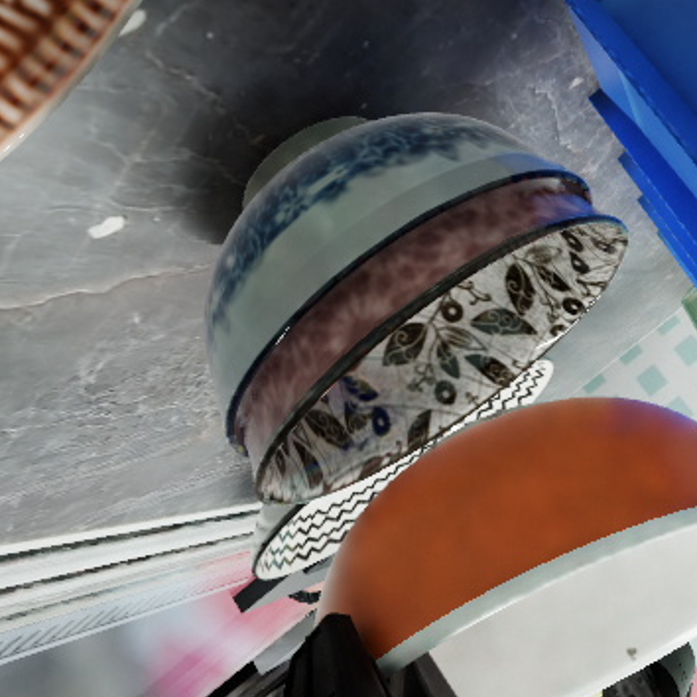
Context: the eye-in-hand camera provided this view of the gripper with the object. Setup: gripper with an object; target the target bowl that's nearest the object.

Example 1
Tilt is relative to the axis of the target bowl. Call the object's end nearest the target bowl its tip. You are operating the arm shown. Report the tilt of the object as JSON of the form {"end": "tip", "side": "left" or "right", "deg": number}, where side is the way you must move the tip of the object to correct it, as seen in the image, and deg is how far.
{"end": "tip", "side": "left", "deg": 11}
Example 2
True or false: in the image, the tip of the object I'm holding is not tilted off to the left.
True
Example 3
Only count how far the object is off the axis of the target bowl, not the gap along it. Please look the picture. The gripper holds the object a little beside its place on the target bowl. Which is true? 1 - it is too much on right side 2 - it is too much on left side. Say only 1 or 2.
2
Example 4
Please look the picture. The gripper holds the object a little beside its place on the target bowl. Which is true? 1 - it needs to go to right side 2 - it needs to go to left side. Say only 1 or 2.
1
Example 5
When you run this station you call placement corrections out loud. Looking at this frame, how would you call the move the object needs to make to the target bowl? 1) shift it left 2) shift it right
2
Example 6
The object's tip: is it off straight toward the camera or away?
Away, by 18°.
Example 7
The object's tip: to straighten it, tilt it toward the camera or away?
Toward, by 18°.
